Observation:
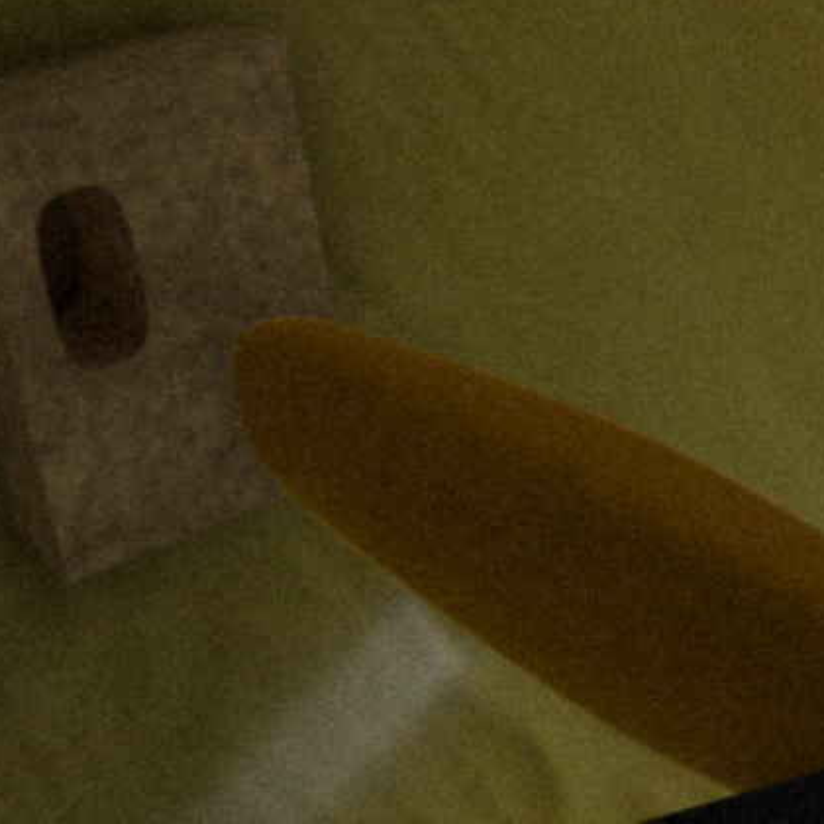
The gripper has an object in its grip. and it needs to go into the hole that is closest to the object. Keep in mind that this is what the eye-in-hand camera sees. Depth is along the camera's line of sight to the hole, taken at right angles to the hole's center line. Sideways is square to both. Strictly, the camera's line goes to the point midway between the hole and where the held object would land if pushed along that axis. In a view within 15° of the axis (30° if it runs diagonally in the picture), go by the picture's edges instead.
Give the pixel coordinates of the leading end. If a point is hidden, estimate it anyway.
(248, 379)
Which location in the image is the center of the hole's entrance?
(93, 279)
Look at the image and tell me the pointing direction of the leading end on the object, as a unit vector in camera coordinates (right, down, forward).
[-0.55, -0.24, 0.80]
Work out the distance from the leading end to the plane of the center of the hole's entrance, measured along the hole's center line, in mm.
35 mm
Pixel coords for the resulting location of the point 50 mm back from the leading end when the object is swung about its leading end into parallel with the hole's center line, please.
(584, 586)
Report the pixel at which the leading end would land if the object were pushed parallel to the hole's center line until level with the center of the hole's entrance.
(120, 300)
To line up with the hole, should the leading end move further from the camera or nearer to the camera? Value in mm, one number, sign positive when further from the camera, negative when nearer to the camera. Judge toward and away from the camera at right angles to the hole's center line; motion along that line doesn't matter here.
-4
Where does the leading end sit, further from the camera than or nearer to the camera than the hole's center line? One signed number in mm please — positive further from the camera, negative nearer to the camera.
4
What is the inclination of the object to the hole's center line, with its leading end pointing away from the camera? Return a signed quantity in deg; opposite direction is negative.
-10
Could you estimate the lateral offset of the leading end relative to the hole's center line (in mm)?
4 mm
